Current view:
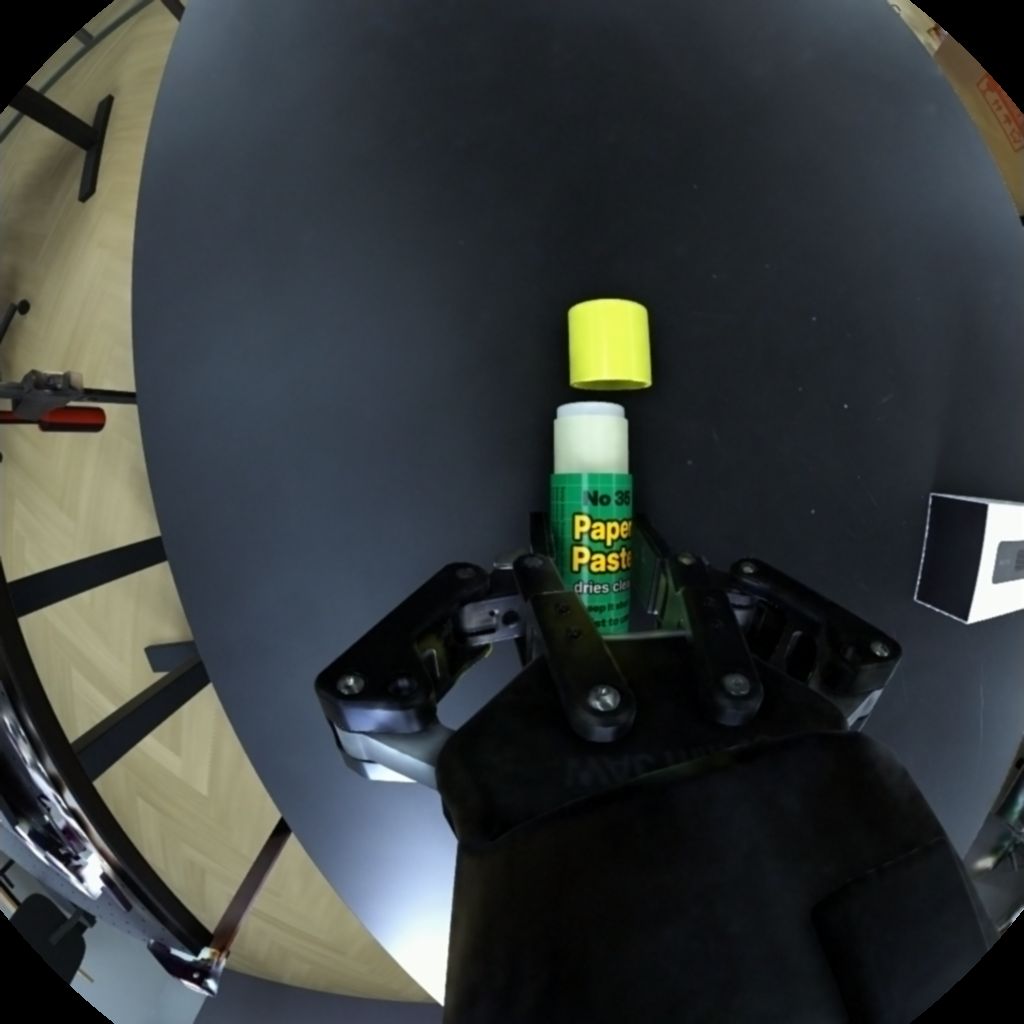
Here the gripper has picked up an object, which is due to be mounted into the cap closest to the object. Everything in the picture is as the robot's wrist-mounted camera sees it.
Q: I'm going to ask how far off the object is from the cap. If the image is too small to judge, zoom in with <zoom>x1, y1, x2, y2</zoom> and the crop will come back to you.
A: <zoom>370, 310, 760, 700</zoom>
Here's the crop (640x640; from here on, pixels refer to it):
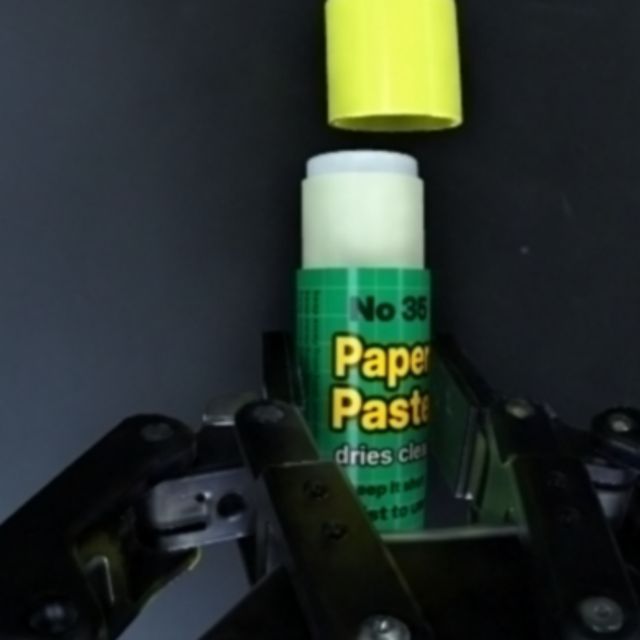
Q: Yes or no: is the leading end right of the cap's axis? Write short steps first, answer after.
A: Leading end at (361, 160), cap at (395, 123)
Gap along the axis ≈ 8.7 mm
Pushed straight in, it lands at (361, 122)
Its miss has a component of 34.2 px left
Scale that way ≈ 4.42 px/mm
Offset = 34.2 / 4.42 = 7.7 mm
Answer: No
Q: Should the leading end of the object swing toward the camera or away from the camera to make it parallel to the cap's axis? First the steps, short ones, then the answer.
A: Leading end at (361, 160)
50 mm back along its center line: (362, 384)
If it were straight, that would be at (362, 380)
The difference has a component of 4.4 px toward the camera
At about 0.93 px/mm, that's 4.4 / 0.93 = 4.7 mm
Its back end leans asin(4.7 / 50) = 5° that way, so its leading end points away from the camera
Answer: Toward
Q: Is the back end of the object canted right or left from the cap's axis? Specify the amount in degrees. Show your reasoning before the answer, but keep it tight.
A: Leading end at (361, 160)
50 mm back along its center line: (362, 384)
If it were straight, that would be at (362, 380)
The difference has a component of 0.4 px right
At about 4.39 px/mm, that's 0.4 / 4.39 = 0.1 mm
Its back end leans asin(0.1 / 50) = 0° that way
Answer: 0°
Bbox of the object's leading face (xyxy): [306, 149, 417, 169]
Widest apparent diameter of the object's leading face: 110 px
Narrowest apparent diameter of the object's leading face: 20 px
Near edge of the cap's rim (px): (396, 114)
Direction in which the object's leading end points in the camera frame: [0.00, -1.00, -0.05]
